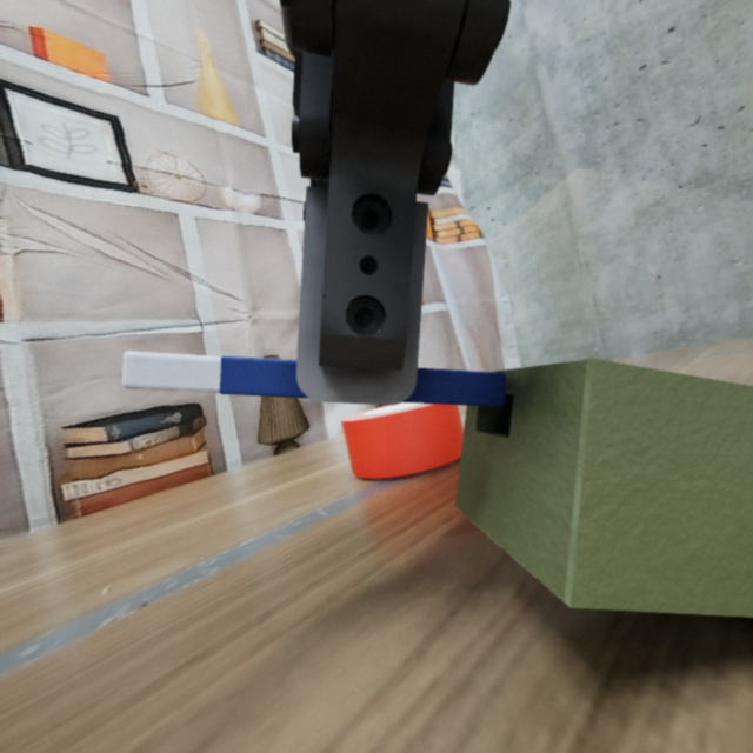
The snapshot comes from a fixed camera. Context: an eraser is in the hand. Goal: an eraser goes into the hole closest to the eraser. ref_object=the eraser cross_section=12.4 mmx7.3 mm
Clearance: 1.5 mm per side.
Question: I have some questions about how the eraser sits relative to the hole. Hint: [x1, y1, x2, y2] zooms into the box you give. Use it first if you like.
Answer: [410, 310, 590, 490]
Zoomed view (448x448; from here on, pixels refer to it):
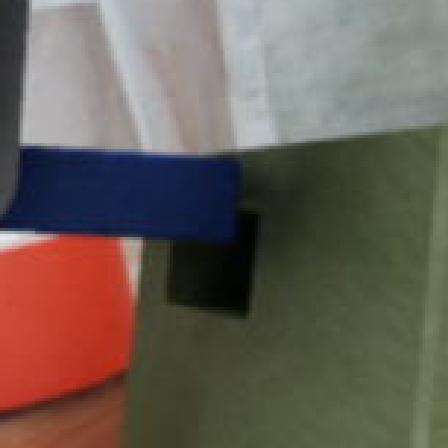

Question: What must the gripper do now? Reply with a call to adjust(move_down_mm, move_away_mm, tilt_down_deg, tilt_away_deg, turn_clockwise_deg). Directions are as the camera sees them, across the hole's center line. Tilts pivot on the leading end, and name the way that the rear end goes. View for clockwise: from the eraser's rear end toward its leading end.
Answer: adjust(5.3, -0.3, -5, 0, -5)

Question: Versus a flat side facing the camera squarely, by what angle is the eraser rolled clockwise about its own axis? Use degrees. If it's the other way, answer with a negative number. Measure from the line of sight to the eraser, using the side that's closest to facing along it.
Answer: 3
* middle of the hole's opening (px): (208, 254)
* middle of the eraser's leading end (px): (206, 196)
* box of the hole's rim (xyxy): [164, 197, 261, 321]
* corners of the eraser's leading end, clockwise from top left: (179, 155), (244, 159), (238, 243), (173, 227)
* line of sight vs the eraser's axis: 62 degrees
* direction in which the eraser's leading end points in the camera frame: [0.99, 0.06, 0.15]
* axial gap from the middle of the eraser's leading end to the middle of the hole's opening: 0.8 mm
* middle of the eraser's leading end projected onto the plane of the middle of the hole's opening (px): (214, 197)
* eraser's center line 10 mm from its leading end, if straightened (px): (104, 180)
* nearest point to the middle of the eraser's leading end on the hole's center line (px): (199, 253)
